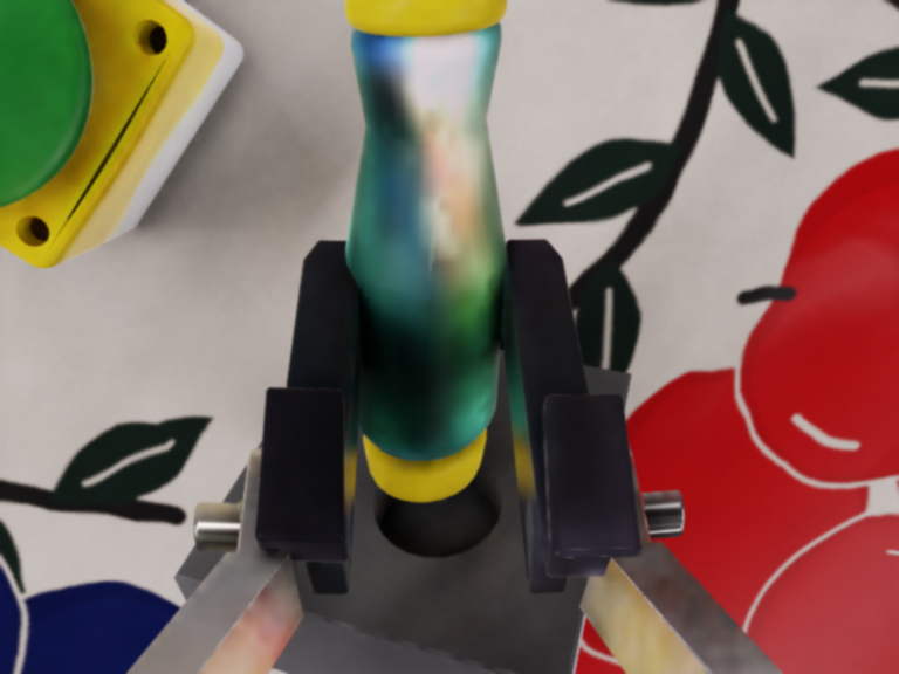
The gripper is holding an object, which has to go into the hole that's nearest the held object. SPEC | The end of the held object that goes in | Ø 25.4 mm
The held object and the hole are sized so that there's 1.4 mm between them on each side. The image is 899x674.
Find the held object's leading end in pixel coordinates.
[425, 467]
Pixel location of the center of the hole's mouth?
[437, 499]
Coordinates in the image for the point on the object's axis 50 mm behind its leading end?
[411, 250]
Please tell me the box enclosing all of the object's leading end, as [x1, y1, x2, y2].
[371, 432, 478, 507]
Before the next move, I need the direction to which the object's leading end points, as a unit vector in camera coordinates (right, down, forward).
[0.03, 0.84, 0.54]
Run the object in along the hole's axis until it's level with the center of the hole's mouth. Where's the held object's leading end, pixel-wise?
[427, 493]
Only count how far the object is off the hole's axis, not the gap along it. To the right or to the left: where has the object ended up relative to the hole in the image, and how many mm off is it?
To the left, 2 mm
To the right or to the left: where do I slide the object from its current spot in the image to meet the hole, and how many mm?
To the right, 2 mm
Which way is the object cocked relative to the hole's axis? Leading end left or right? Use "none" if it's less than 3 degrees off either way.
none
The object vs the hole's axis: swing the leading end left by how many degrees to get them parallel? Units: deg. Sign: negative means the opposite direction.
-1
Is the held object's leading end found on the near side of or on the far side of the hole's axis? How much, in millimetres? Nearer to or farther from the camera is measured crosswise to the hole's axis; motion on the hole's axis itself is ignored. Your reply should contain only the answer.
far side, 2 mm
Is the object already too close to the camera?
No
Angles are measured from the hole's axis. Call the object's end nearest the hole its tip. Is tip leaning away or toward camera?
toward
